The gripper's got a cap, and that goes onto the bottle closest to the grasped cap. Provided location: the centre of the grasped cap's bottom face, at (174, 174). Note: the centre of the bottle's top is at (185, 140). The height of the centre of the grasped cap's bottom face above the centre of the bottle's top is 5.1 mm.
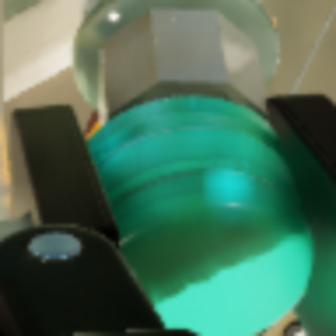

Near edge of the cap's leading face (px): (164, 96)
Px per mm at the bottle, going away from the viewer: 5.8
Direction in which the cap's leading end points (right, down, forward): [-0.06, -0.65, 0.76]
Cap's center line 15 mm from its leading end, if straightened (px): (186, 274)
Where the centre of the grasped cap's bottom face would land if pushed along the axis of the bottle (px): (171, 143)
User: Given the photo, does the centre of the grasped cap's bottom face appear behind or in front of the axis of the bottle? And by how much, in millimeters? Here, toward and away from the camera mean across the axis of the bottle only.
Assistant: Behind, 0.3 mm
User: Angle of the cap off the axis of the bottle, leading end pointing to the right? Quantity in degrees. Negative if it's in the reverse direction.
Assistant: -5
